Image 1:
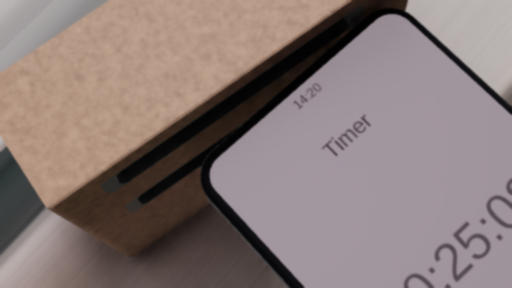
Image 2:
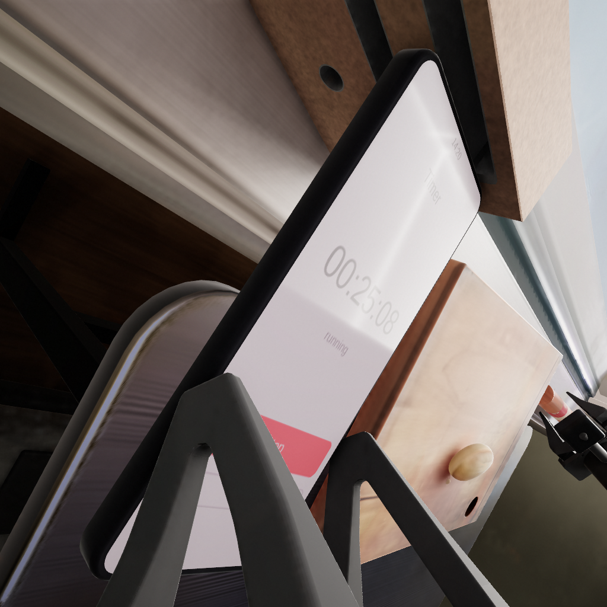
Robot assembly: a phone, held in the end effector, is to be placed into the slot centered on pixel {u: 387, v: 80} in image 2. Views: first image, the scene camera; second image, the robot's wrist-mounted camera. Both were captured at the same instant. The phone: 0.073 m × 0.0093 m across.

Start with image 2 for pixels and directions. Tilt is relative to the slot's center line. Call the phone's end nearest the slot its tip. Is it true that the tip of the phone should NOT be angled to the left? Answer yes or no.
yes

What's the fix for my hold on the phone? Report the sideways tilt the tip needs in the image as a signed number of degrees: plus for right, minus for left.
6°

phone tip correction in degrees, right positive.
6

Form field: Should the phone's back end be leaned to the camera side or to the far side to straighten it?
The back end should be leaned 4° to the camera side.

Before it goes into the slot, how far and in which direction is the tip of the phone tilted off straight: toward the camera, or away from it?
4° toward the camera

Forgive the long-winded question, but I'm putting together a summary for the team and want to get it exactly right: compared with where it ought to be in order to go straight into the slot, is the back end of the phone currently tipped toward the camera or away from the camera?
Away

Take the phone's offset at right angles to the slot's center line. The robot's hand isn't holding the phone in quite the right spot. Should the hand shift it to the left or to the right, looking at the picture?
It should shift it to the left.

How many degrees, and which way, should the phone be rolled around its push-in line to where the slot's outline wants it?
2° counterclockwise.

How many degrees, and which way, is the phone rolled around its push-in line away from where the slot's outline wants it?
2° clockwise.

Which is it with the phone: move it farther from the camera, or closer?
Move it farther from the camera, 8.3 mm.

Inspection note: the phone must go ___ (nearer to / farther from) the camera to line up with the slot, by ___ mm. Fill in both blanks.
Farther from, 8.3 mm
